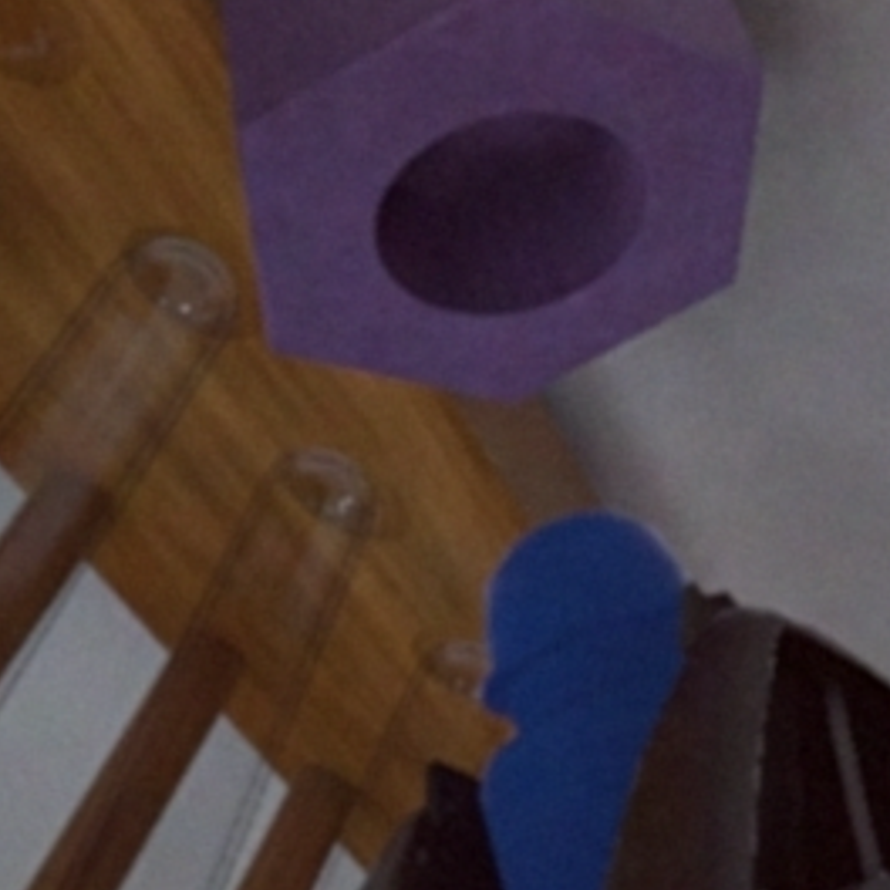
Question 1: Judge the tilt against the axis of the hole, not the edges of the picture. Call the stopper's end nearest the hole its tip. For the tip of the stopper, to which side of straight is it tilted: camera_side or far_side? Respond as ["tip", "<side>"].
["tip", "camera_side"]
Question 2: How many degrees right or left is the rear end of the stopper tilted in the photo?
3° right.
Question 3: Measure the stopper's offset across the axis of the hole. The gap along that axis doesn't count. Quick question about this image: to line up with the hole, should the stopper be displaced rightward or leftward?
It should be displaced rightward.
